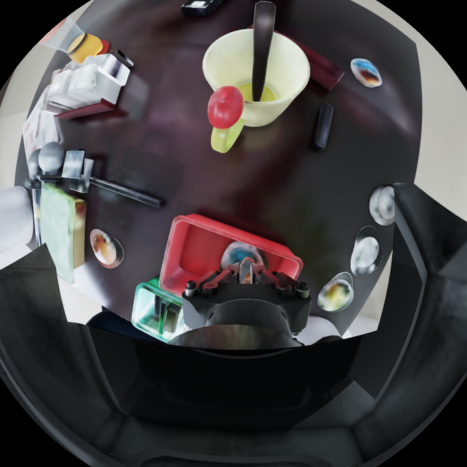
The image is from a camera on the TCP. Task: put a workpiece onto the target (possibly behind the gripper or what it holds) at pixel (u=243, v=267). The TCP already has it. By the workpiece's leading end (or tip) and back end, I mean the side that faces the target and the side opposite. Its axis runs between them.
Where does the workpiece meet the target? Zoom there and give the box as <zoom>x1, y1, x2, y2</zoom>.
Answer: <zoom>210, 210, 310, 310</zoom>
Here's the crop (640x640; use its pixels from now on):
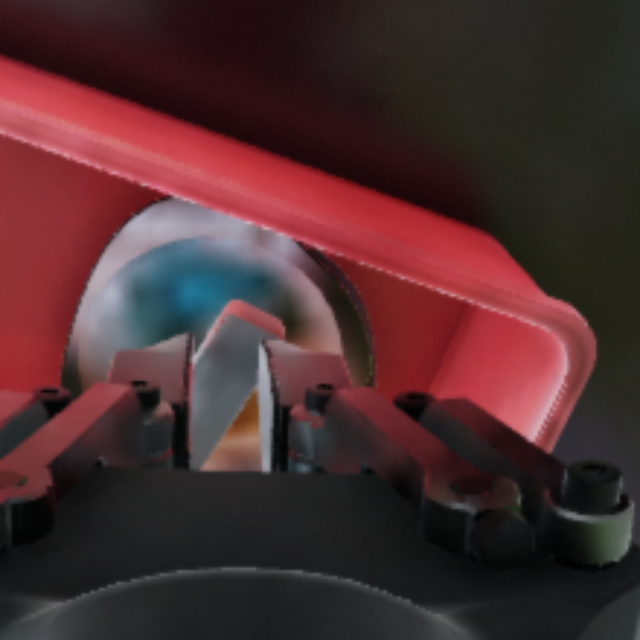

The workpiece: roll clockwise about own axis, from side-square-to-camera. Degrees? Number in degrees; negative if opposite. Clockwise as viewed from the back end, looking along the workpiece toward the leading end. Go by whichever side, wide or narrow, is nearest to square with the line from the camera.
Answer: 26.8

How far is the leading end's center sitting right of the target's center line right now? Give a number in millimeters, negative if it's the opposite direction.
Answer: 0

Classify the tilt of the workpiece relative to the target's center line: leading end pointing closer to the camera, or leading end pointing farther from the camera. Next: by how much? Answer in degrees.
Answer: closer, 3.2°

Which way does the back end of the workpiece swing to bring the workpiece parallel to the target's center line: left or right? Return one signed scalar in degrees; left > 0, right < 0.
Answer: -0.2

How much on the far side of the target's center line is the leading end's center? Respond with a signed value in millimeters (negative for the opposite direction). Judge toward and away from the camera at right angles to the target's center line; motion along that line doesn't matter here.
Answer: 0

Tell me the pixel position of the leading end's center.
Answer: (215, 376)

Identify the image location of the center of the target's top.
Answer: (217, 370)

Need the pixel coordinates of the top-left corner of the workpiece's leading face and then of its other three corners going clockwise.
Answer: (232, 293), (286, 320), (199, 454), (147, 429)

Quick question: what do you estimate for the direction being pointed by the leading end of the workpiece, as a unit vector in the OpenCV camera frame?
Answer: [0.07, -0.29, 0.95]

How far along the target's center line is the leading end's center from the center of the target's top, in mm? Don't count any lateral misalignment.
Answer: 4 mm

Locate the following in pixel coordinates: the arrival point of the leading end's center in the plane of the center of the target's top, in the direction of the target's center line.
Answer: (215, 369)

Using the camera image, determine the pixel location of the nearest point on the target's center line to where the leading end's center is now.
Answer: (217, 378)
